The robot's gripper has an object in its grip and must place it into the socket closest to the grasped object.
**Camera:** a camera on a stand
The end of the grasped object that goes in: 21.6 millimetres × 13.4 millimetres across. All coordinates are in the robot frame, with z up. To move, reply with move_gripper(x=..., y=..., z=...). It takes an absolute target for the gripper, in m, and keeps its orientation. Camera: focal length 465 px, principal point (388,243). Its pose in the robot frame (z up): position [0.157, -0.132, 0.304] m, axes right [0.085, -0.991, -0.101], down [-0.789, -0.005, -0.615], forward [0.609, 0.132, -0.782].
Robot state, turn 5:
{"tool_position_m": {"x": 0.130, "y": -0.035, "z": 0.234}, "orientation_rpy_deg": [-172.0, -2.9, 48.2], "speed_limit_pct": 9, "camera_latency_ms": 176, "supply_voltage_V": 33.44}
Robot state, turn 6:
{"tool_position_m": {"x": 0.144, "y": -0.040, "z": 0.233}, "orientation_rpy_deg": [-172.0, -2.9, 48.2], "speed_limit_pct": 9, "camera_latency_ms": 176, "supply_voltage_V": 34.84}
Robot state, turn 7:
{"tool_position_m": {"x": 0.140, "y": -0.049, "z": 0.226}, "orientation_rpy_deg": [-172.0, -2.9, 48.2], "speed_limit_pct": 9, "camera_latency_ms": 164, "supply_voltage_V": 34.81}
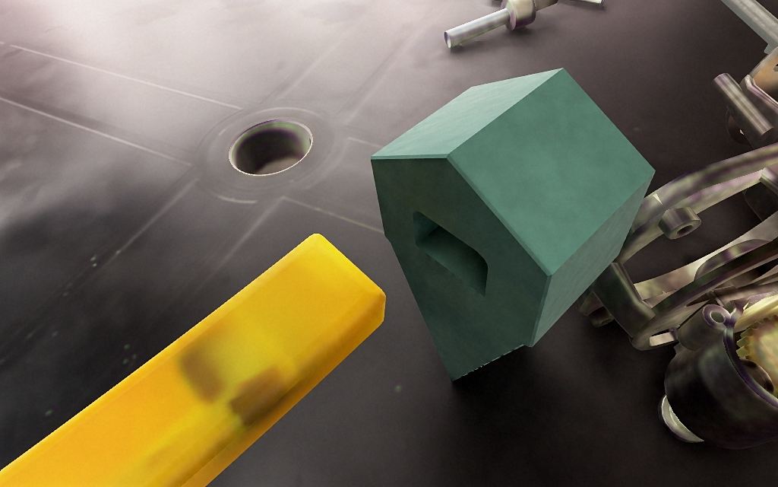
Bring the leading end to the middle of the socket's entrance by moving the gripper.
move_gripper(x=0.153, y=-0.068, z=0.216)
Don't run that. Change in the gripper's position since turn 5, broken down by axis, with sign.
{"x": 0.010, "y": -0.014, "z": -0.008}
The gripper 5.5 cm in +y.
move_gripper(x=0.140, y=0.006, z=0.226)
